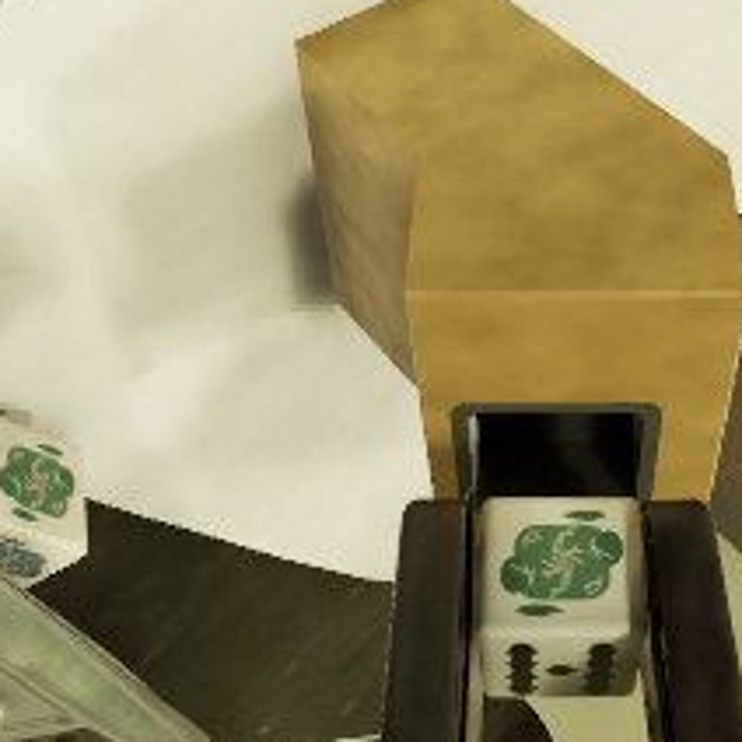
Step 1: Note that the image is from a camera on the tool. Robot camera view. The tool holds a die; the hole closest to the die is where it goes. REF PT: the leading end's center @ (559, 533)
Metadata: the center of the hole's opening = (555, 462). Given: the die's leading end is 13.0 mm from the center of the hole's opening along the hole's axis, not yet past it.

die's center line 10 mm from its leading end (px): (561, 616)
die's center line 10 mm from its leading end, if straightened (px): (561, 617)
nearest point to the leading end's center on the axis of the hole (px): (557, 560)
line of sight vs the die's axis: 59°
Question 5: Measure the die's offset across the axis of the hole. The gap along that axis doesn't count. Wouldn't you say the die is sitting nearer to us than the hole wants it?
Yes
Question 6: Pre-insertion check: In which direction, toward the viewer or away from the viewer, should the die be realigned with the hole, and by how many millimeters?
Away from the viewer, 6.0 mm
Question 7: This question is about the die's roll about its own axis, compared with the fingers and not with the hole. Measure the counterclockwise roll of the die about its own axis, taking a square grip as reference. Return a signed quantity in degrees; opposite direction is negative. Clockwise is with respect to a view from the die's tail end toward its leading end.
-1
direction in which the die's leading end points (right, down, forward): [-0.04, -0.66, 0.75]
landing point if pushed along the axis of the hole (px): (557, 433)
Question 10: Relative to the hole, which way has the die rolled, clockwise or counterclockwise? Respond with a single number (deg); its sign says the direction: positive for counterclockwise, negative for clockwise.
-1
